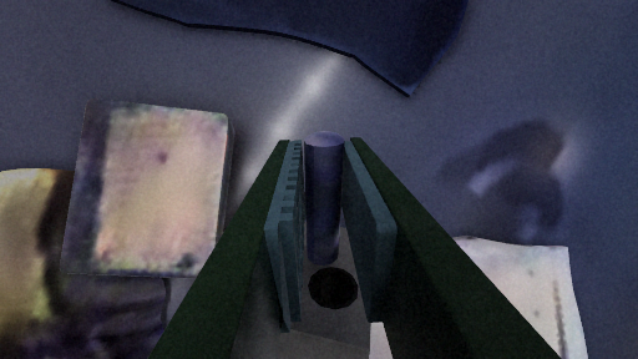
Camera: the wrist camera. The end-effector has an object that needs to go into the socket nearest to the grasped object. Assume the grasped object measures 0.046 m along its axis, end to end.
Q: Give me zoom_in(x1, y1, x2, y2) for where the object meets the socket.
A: zoom_in(180, 100, 430, 350)
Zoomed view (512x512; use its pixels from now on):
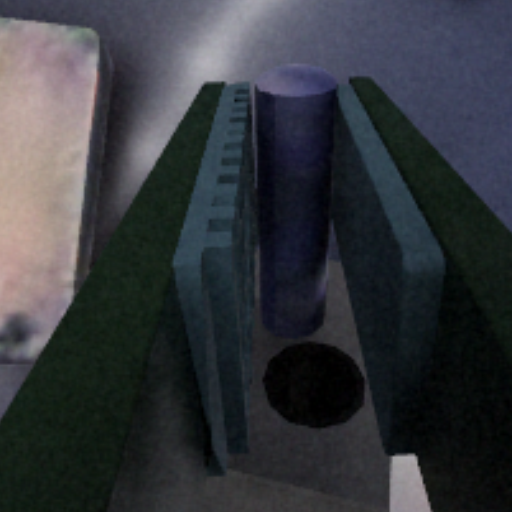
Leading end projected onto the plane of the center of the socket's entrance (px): (291, 377)
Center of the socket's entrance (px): (314, 380)
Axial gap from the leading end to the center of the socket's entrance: 0.014 m
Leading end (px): (293, 317)
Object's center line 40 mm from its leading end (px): (294, 114)
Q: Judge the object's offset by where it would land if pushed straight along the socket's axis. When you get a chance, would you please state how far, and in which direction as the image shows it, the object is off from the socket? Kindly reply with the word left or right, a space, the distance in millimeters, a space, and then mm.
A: left 5 mm
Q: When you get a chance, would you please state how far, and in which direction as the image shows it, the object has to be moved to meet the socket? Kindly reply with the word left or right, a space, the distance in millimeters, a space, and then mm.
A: right 5 mm
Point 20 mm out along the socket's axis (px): (318, 294)
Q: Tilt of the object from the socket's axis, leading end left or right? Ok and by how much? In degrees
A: Right, 1.0 deg
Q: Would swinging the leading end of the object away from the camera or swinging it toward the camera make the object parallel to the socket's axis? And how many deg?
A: Toward, 5.0 deg
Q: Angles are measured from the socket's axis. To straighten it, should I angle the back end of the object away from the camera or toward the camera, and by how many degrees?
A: Away from the camera, 5.0 degrees
